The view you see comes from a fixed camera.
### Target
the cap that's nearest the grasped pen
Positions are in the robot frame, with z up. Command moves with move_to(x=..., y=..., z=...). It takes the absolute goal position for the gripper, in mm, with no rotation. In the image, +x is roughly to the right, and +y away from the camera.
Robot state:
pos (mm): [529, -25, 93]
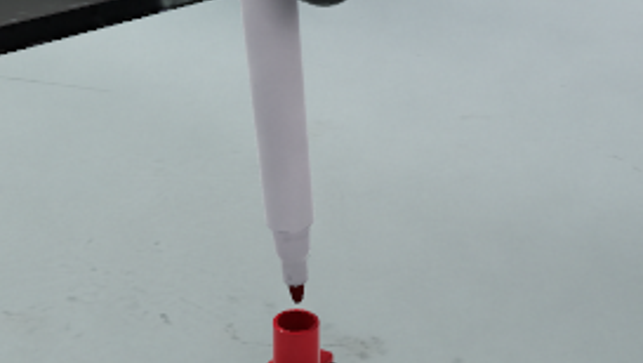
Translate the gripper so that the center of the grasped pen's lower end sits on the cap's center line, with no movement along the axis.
move_to(x=529, y=-28, z=93)

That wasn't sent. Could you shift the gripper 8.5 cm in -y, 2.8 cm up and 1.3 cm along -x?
move_to(x=516, y=-110, z=121)
